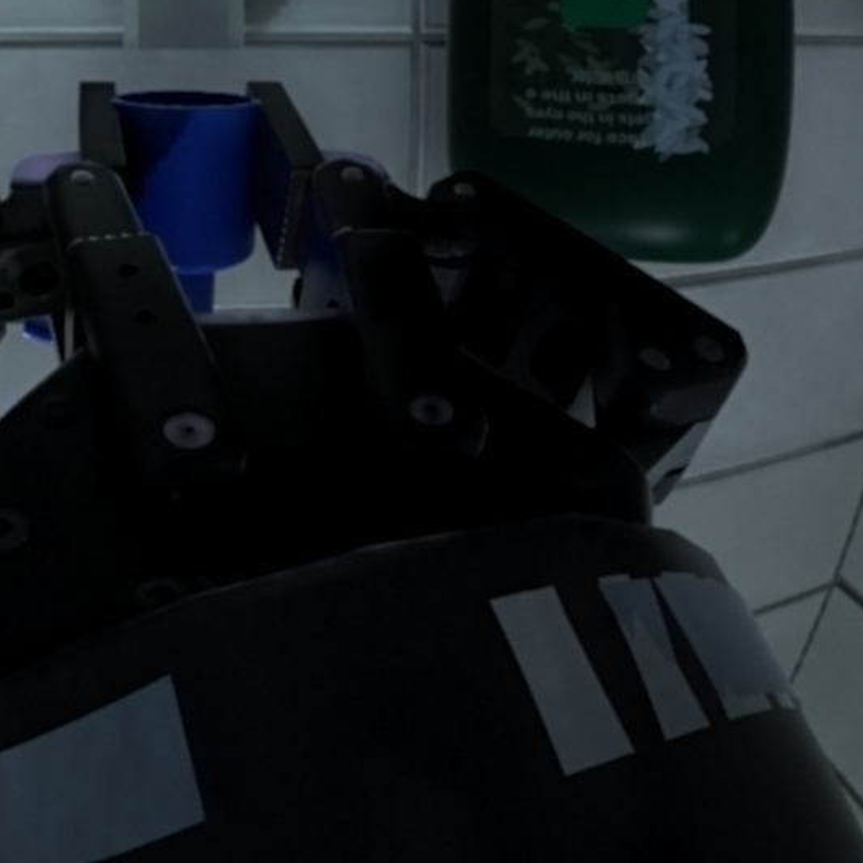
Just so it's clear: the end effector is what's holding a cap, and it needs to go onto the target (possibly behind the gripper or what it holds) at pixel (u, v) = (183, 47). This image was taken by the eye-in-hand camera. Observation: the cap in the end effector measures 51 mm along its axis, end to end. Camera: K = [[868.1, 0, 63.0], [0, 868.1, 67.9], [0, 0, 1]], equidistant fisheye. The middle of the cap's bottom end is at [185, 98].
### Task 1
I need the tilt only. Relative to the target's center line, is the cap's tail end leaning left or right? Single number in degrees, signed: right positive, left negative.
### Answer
-1

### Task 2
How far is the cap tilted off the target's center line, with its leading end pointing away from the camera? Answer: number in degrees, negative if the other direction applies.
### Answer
-2
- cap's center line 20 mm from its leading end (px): [182, 199]
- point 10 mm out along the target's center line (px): [183, 95]
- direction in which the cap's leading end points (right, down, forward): [0.00, -1.00, -0.08]
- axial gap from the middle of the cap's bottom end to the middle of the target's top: 9.4 mm
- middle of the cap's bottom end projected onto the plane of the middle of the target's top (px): [185, 49]
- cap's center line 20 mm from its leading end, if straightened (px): [184, 199]
